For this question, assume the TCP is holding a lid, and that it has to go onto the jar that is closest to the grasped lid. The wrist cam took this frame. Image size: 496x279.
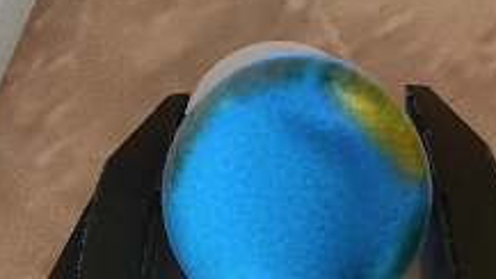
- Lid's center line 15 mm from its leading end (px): [297, 191]
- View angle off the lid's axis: 10°

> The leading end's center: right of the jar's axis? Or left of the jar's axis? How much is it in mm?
Right, 4.0 mm

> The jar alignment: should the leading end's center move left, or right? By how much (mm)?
Left, 4.0 mm
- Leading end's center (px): [298, 170]
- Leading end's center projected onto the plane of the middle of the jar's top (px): [299, 169]

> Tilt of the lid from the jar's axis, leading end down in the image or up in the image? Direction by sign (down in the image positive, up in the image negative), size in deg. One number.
-7

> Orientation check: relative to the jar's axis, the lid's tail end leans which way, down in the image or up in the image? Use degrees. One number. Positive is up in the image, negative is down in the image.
-7
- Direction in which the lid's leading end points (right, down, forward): [0.01, 0.07, 1.00]
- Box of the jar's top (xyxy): [181, 47, 364, 234]
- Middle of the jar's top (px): [272, 139]

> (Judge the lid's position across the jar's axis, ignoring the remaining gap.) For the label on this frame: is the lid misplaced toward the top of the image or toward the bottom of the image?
Bottom

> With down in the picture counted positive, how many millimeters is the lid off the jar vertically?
4.2 mm
